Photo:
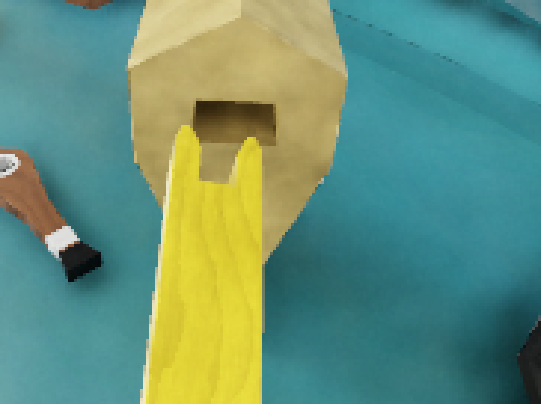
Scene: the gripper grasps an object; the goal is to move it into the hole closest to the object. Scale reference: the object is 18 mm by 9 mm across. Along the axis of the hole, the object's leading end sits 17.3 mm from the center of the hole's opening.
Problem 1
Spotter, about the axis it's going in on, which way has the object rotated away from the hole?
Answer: Clockwise
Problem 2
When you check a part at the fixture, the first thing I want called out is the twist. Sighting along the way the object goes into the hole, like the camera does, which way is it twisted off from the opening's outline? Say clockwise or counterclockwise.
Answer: clockwise
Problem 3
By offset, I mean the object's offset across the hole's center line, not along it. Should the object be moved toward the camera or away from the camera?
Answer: away from the camera
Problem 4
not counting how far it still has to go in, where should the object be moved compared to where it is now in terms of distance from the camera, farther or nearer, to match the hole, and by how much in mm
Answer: farther, 8 mm
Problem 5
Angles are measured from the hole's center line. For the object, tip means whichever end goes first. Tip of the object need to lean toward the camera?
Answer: No
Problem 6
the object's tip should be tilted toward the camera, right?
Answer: no
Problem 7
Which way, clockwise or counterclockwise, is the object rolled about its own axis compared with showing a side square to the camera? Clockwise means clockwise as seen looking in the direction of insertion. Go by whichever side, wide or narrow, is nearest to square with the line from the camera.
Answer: clockwise
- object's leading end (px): [216, 141]
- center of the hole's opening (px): [235, 122]
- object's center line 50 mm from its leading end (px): [202, 350]
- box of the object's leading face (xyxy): [176, 122, 257, 159]
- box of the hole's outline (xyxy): [190, 99, 281, 145]
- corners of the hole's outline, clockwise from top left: [190, 99], [281, 103], [277, 145], [190, 141]
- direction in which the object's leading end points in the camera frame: [0.08, -0.80, 0.60]
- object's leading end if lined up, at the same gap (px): [233, 168]
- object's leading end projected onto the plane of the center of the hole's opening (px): [218, 96]
